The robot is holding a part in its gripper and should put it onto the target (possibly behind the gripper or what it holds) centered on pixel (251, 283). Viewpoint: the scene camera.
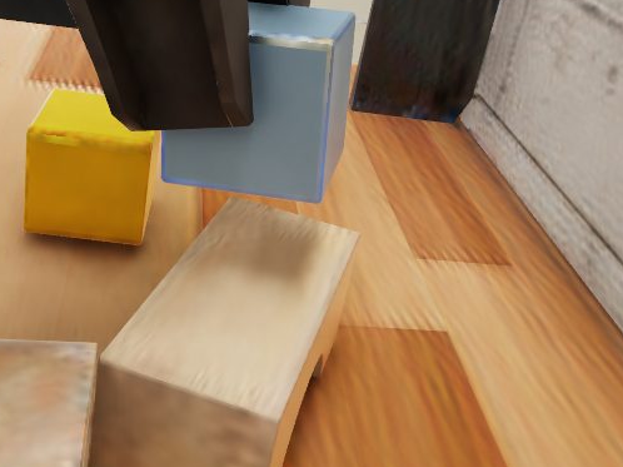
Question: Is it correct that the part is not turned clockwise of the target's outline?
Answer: Yes
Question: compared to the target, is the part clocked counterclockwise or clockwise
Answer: counterclockwise
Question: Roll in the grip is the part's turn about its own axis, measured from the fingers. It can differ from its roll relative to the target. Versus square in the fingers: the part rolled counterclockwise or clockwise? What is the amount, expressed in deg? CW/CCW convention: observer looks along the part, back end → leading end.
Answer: counterclockwise, 1.4°
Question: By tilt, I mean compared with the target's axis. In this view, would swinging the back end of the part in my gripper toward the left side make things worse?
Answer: Yes
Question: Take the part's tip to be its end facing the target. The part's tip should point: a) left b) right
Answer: a
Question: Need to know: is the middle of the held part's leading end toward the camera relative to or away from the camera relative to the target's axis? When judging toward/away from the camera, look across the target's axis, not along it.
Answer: away
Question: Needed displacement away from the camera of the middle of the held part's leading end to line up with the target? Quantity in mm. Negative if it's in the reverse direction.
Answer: -15
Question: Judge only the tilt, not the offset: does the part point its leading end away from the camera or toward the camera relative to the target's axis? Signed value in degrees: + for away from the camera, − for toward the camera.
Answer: -4.5
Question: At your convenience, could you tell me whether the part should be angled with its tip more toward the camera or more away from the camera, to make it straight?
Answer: Away
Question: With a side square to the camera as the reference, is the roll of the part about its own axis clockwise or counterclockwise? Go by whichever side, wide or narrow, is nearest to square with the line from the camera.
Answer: clockwise
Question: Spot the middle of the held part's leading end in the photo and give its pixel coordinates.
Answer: [258, 167]
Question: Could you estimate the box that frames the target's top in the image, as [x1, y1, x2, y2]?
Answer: [95, 192, 362, 420]
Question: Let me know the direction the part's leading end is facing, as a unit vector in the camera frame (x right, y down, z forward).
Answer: [-0.07, 0.94, 0.34]
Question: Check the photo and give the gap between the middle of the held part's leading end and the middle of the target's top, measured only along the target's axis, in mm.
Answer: 16 mm
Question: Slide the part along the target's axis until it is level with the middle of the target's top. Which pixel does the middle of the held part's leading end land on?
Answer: [246, 238]
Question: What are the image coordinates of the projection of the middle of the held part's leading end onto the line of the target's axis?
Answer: [265, 207]
